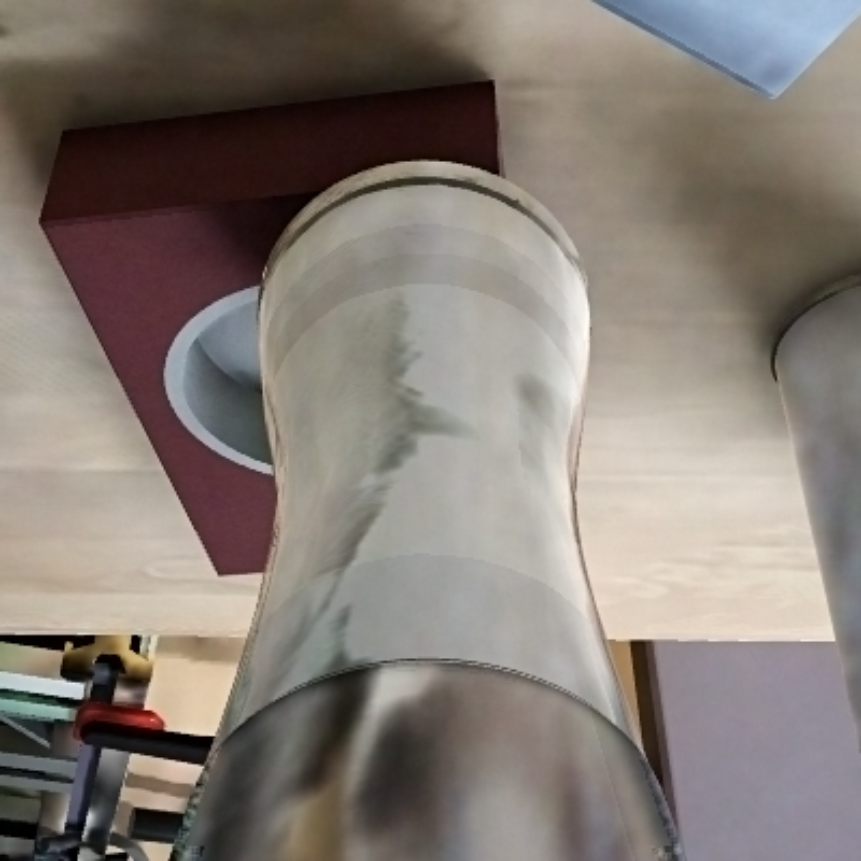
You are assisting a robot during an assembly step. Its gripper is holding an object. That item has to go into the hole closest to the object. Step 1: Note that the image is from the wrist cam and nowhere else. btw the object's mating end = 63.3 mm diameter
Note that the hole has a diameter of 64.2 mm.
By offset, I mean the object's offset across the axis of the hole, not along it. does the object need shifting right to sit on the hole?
no
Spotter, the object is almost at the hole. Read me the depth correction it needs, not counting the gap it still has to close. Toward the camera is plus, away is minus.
-44 mm
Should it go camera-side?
No.
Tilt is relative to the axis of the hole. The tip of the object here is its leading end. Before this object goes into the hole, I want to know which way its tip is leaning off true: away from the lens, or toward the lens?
Away from the lens
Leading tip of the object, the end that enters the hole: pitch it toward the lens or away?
Toward the lens
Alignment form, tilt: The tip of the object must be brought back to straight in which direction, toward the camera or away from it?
The tip must be brought back 23.2° toward the camera.
